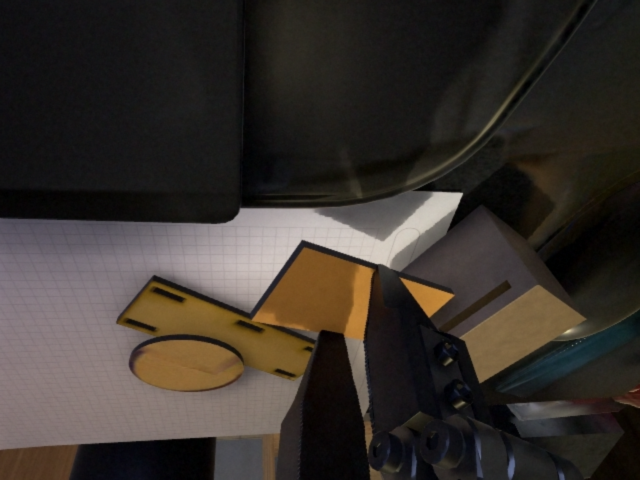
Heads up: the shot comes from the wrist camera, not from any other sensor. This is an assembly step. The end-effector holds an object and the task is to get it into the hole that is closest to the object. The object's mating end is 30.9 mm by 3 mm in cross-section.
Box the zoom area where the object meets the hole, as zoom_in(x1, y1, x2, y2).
zoom_in(260, 110, 620, 470)
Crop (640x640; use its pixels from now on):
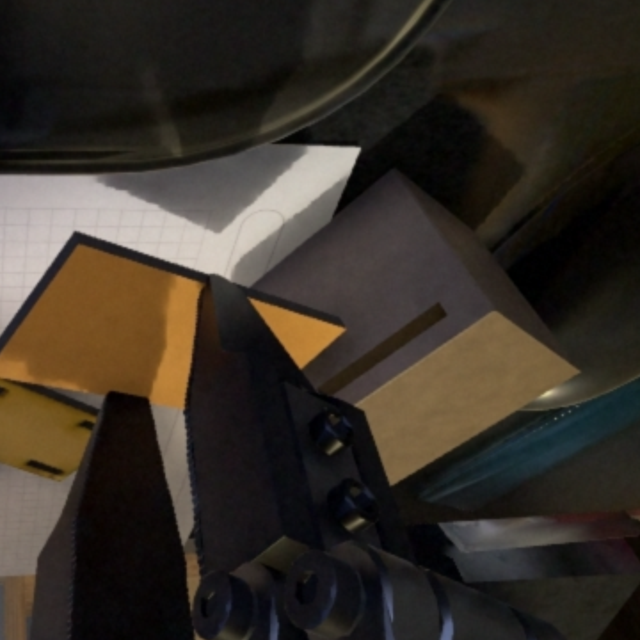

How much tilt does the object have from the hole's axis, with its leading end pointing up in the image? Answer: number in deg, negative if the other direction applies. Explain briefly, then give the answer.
Leading end at (292, 370)
50 mm back along its center line: (87, 319)
If it were straight, that would be at (105, 277)
The difference has a component of 45.5 px down in the image
At about 5.92 px/mm, that's 45.5 / 5.92 = 7.7 mm
Its back end leans asin(7.7 / 50) = 9° that way, so its leading end points up in the image
Answer: 9

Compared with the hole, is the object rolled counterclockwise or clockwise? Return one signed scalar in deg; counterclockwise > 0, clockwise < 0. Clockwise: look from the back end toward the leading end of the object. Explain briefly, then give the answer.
Across its leading end, its midline runs from (246, 414) to (343, 323)
Matched to the hole, that would run from (245, 412) to (344, 325)
So it's rolled about 2° counterclockwise
Answer: 2

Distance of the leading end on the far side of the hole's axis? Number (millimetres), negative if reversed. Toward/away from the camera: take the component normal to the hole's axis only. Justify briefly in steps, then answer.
Leading end at (292, 370), hole at (378, 353)
Gap along the axis ≈ 12.1 mm
Pushed straight in, it lands at (328, 388)
Its miss has a component of 27.8 px away from the camera
Scale that way ≈ 4.02 px/mm
Offset = 27.8 / 4.02 = 6.9 mm
Answer: 6.9

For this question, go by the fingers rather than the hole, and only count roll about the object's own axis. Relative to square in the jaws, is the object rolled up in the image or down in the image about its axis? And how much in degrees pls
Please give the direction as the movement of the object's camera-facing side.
1 deg up

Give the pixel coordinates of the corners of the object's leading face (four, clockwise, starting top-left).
(243, 408), (339, 317), (346, 328), (248, 420)

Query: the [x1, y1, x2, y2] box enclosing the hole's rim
[316, 301, 447, 402]

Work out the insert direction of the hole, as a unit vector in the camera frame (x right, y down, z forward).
[0.76, 0.41, 0.51]

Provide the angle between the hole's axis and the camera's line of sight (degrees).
38

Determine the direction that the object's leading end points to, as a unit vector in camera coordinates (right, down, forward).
[0.82, 0.27, 0.51]
